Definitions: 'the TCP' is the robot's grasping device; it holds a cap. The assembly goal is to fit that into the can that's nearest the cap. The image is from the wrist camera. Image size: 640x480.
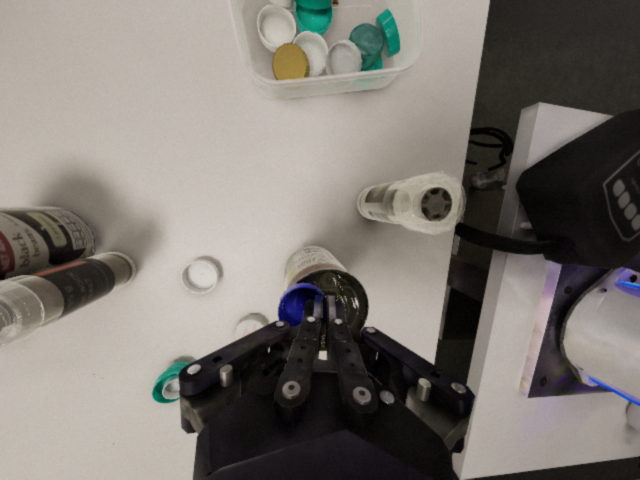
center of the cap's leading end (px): (302, 304)
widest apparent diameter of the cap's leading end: 48 px
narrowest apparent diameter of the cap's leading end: 43 px
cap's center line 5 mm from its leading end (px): (303, 307)
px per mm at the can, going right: 1.2
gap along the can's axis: 1.6 mm
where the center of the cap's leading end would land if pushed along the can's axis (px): (302, 303)

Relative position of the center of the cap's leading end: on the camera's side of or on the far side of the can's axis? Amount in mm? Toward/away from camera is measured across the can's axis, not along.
13.6 mm to the camera's side

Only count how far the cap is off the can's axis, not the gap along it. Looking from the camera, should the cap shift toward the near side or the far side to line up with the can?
Far side
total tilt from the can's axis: 0°
